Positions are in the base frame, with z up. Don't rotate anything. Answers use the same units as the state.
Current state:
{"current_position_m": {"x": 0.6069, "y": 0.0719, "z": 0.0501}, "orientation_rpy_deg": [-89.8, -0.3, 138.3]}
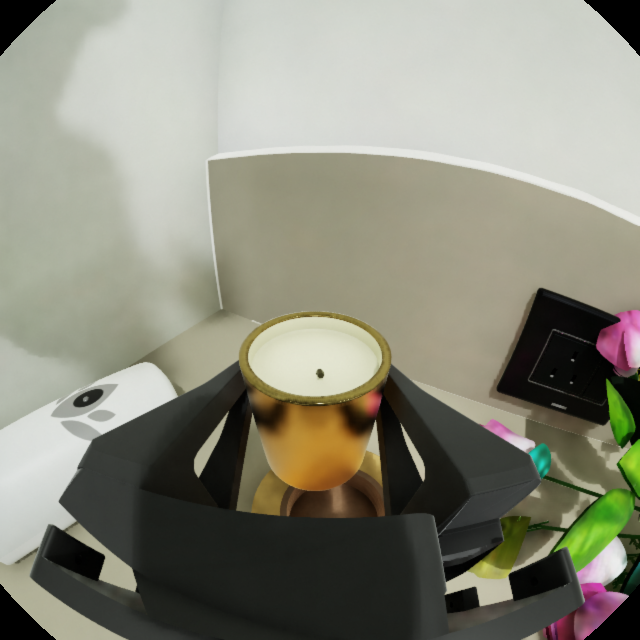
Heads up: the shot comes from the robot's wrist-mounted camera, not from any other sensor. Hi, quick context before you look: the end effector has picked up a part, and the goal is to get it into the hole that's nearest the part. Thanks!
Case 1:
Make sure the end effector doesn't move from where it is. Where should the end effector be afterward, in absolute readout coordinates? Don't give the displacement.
{"x": 0.6069, "y": 0.0719, "z": 0.0501}
